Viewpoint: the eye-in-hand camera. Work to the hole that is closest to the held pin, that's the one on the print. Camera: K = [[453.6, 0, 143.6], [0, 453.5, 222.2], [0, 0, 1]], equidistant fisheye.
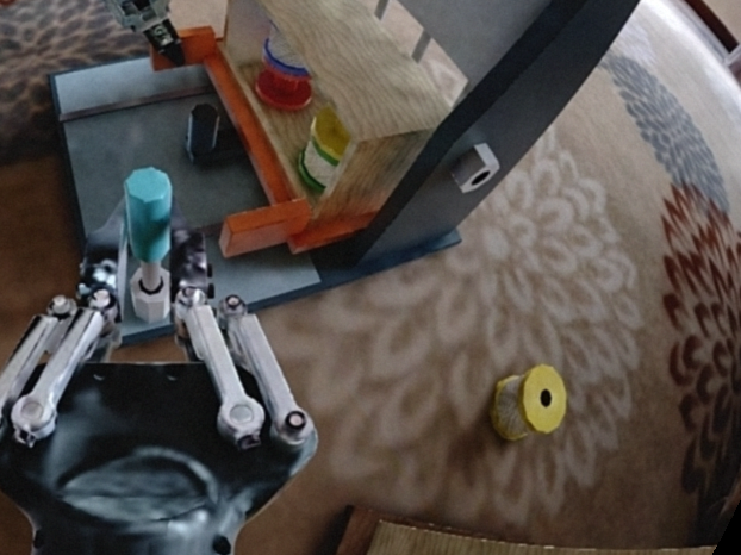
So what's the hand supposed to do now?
Tilt the held pin's tail end 6° toward the viewer, pivoting on its bottom. Move the held pin 3 mm away from the viewer. Then guide it straight in.
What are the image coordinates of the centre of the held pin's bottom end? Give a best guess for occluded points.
(151, 286)
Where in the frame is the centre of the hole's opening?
(151, 283)
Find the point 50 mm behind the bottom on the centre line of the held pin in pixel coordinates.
(149, 235)
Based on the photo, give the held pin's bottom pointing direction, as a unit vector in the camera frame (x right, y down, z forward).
[0.03, 0.58, 0.81]
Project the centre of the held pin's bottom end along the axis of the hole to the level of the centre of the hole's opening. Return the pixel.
(151, 287)
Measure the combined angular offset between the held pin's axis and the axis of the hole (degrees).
6°
